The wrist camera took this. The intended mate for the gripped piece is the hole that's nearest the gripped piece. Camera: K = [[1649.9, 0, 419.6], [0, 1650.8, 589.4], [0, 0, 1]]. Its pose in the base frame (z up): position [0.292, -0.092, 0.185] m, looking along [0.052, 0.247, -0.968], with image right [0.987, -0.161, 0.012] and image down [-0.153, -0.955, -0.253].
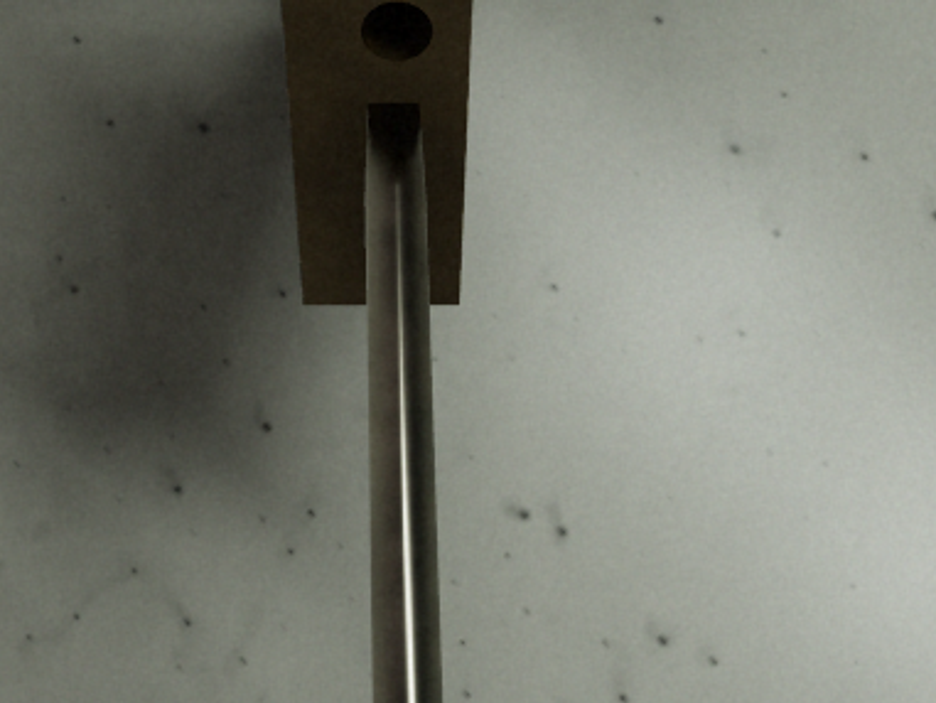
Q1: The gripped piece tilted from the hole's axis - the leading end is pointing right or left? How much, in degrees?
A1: left, 1 deg
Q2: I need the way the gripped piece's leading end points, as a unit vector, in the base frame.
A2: [0.14, 0.97, -0.18]
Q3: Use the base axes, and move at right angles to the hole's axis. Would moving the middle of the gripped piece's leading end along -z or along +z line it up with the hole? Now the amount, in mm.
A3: +z, 5.1 mm
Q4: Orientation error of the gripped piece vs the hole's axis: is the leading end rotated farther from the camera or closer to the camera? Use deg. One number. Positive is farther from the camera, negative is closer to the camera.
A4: -8
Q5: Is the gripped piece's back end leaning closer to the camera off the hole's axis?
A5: no
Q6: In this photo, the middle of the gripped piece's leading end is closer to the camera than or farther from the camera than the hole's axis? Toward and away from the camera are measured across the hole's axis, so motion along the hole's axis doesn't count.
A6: farther
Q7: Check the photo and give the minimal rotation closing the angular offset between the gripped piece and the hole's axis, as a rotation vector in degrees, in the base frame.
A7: [-8, 1, -1]
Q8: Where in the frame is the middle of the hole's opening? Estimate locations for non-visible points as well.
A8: x=396, y=31
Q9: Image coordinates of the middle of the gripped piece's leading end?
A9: x=393, y=105
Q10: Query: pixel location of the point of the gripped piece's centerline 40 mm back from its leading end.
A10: x=403, y=548
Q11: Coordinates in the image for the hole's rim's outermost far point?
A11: x=396, y=61
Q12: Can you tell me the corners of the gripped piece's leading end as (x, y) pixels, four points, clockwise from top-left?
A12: x=366, y=99, x=419, y=99, x=419, y=110, x=367, y=110
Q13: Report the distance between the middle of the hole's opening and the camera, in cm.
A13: 13.8 cm
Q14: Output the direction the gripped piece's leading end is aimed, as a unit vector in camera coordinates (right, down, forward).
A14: [-0.03, -0.91, 0.42]
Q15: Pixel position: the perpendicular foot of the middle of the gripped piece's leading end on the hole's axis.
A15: x=396, y=51
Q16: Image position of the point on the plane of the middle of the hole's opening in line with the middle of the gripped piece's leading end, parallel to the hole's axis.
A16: x=393, y=85
